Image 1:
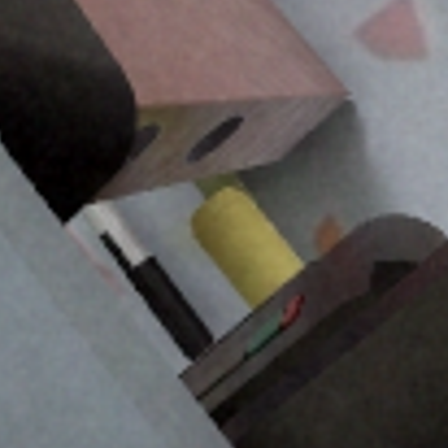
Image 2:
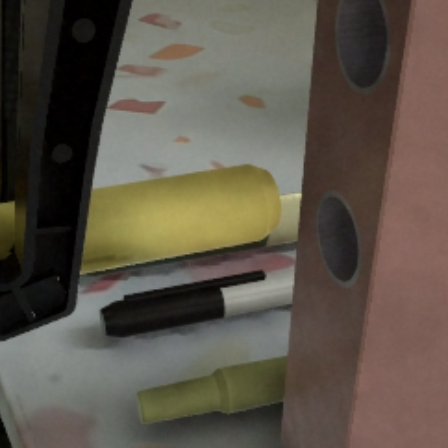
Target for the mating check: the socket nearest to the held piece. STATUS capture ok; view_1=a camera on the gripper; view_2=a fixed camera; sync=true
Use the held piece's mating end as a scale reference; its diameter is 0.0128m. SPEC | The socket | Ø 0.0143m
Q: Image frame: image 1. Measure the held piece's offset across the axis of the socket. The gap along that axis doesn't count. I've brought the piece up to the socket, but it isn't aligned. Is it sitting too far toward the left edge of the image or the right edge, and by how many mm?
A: The left edge, 8 mm

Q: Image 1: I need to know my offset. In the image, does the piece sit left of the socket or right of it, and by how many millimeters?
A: Left of it, 8 mm

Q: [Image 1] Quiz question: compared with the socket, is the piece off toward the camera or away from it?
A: Toward it

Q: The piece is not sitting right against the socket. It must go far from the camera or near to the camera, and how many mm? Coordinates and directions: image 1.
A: Far from the camera, by 3 mm.
